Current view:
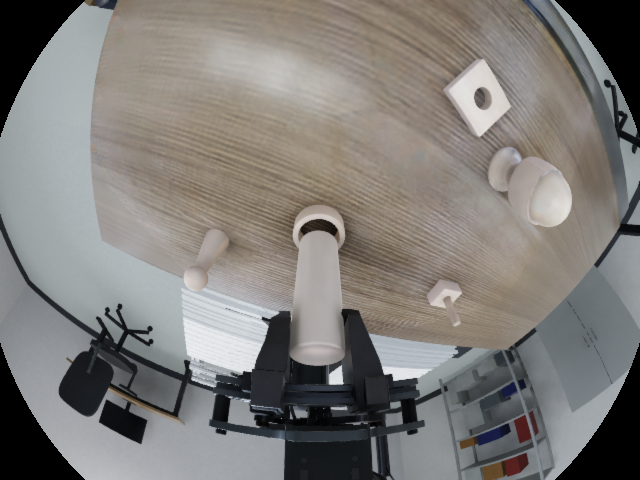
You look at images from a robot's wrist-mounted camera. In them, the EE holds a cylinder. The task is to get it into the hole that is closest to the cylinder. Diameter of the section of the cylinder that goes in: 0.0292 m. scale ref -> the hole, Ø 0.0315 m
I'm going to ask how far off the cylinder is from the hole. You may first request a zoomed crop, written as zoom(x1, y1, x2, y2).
zoom(200, 130, 440, 370)
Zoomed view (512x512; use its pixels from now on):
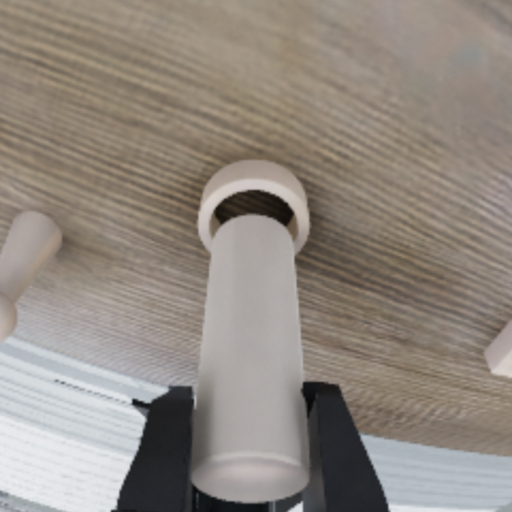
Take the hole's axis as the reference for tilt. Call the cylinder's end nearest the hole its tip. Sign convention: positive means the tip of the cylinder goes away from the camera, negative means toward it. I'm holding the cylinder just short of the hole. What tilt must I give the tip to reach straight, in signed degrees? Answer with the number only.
2
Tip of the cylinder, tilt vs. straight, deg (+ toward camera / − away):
2°
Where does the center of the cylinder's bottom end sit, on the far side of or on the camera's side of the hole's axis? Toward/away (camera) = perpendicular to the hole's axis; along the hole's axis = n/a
Far side
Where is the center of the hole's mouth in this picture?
(253, 228)
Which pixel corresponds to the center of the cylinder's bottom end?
(252, 246)
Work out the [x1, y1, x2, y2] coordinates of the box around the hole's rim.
[209, 190, 297, 261]
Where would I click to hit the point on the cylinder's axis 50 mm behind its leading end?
(251, 356)
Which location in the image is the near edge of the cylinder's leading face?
(253, 213)
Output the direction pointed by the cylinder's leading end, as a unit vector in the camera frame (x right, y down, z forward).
[0.00, -0.62, 0.79]
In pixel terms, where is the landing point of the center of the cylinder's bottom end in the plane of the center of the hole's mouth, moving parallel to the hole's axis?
(252, 240)
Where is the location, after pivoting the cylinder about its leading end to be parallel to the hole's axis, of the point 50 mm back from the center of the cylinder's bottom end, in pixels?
(250, 352)
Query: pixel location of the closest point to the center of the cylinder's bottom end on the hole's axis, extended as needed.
(253, 234)
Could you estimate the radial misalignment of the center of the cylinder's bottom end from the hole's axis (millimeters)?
5.6 mm
